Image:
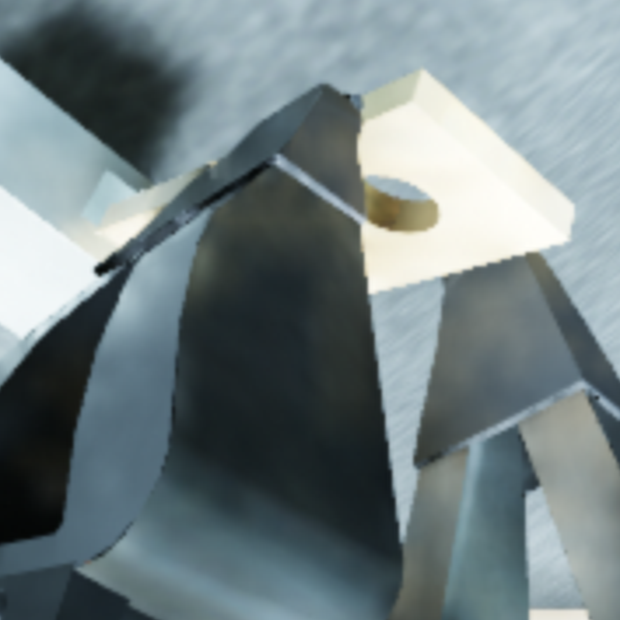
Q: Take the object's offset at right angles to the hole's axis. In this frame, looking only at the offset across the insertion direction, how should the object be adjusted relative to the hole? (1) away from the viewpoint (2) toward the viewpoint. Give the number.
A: 1

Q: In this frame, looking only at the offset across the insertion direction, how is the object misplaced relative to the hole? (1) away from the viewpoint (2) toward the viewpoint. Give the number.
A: 2

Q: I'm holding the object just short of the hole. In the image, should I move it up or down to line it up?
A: up

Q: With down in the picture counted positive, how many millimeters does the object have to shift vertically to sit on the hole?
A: -2.5 mm
